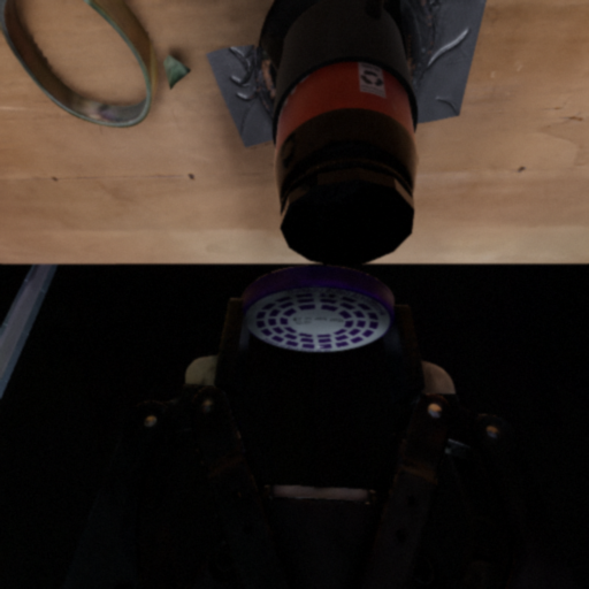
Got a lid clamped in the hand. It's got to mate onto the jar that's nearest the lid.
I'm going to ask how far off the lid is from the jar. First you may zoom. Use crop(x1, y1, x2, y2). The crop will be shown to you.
crop(230, 110, 500, 380)
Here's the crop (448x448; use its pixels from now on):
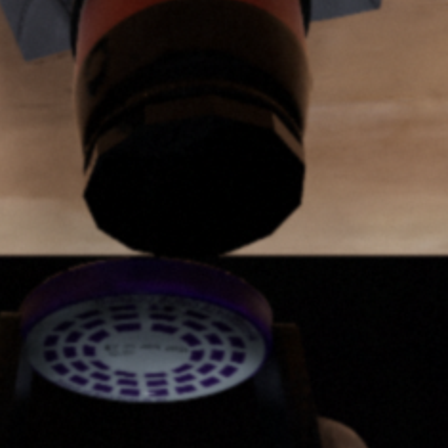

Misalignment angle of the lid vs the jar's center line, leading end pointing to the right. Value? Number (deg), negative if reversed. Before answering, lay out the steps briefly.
Leading end at [143, 329]
10 mm back along its center line: [143, 363]
If it were straight, that would be at [142, 364]
The difference has a component of 0.4 px to the right
At about 3.82 px/mm, that's 0.4 / 3.82 = 0.1 mm
Its tail end leans asin(0.1 / 10) = 1° that way, so its leading end points to the left
Final answer: -1

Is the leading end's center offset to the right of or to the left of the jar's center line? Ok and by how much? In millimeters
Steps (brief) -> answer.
Leading end at [143, 329], jar at [191, 200]
Gap along the axis ≈ 33.8 mm
Pushed straight on, it lands at [144, 227]
Its miss has a component of 47.8 px to the left
Scale that way ≈ 3.48 px/mm
Offset = 47.8 / 3.48 = 13.7 mm
Final answer: 13.7 mm left

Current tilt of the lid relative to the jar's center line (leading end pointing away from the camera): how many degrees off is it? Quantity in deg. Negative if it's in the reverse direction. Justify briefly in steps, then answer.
Leading end at [143, 329]
10 mm back along its center line: [143, 363]
If it were straight, that would be at [142, 364]
The difference has a component of 0.8 px nearer to the camera
At about 1.41 px/mm, that's 0.8 / 1.41 = 0.6 mm
Its tail end leans asin(0.6 / 10) = 3° that way, so its leading end points further from the camera
Final answer: 3

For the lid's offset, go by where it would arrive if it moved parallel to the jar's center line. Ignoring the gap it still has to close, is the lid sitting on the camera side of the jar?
No

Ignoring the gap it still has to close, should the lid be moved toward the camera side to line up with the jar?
Yes

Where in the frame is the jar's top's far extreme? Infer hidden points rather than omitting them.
[188, 259]

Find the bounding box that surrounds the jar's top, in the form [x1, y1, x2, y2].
[83, 114, 304, 259]

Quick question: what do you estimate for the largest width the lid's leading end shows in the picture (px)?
253

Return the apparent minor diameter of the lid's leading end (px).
122

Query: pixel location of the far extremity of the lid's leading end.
[148, 378]

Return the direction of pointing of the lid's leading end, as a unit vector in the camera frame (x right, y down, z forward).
[0.04, -0.86, 0.51]
